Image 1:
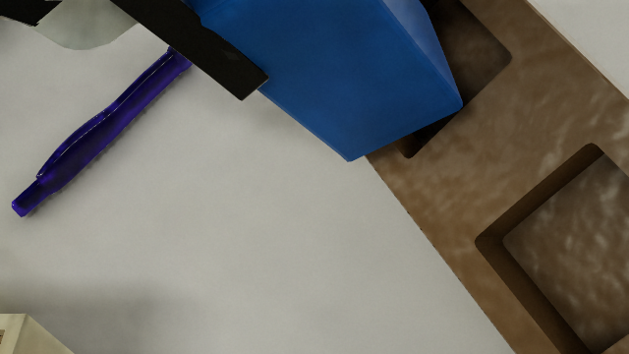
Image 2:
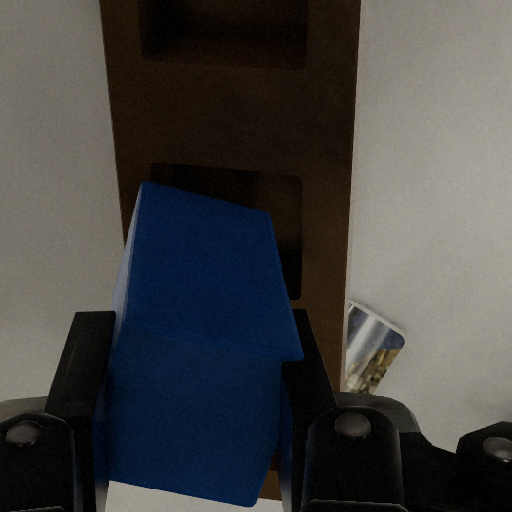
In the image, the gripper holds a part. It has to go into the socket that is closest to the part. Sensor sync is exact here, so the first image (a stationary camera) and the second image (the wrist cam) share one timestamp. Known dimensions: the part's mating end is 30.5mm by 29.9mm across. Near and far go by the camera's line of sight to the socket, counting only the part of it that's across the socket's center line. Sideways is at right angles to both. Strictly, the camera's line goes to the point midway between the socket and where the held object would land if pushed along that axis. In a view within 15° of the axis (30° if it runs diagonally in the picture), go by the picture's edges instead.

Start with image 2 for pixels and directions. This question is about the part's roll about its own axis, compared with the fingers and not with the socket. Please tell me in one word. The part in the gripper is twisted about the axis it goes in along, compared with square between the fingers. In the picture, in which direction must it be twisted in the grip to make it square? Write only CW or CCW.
CCW
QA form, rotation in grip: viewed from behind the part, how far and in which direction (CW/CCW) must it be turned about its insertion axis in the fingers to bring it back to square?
15° CCW
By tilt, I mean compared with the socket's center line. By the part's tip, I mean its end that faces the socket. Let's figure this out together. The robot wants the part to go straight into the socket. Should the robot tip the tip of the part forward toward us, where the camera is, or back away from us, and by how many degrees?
Forward toward us, 14 degrees.
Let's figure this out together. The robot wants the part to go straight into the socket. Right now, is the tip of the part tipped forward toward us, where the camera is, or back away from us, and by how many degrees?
Back away from us, 14 degrees.
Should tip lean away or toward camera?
toward
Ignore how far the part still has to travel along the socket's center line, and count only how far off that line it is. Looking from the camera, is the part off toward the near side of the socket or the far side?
Far side
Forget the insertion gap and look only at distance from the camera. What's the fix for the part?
Move it toward the camera.
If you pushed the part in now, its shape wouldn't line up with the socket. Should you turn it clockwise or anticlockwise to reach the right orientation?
Turn it anticlockwise.
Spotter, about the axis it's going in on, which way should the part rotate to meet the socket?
Counterclockwise
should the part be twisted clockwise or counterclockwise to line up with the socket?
counterclockwise
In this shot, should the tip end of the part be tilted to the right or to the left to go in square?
It should be tilted to the right.
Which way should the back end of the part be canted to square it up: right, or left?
It should be canted left.
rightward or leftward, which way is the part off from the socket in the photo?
leftward
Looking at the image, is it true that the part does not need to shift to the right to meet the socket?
No
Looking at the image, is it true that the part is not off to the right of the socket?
Yes
